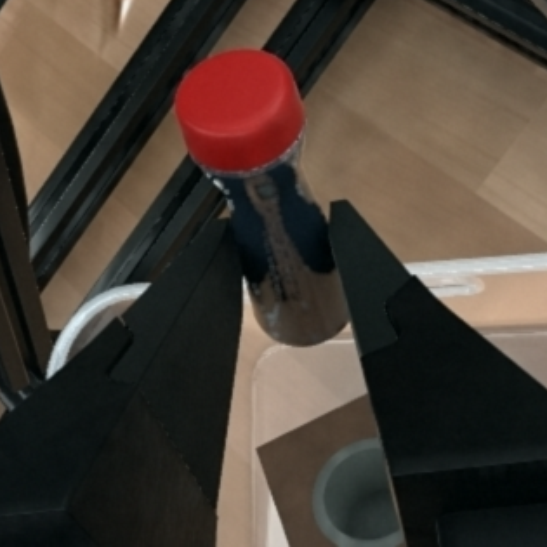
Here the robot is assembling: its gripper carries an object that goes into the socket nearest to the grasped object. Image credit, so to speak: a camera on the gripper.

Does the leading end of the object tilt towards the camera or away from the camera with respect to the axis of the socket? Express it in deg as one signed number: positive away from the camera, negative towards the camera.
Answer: 16
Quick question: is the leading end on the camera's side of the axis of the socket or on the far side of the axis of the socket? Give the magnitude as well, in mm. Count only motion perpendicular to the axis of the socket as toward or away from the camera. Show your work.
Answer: Leading end at [305, 300], socket at [371, 492]
Gap along the axis ≈ 75.5 mm
Pushed straight in, it lands at [387, 483]
Its miss has a component of 0.3 px away from the camera
Scale that way ≈ 3.28 px/mm
Offset = 0.3 / 3.28 = 0.1 mm
Answer: 0.1 mm to the far side
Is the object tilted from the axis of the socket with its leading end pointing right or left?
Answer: Left
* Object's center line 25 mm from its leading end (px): [282, 234]
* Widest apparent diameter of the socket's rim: 99 px
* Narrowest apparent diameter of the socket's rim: 88 px
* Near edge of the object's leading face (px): [325, 343]
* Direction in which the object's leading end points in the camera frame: [0.18, 0.56, 0.81]
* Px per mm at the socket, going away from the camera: 3.3
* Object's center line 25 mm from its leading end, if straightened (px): [266, 213]
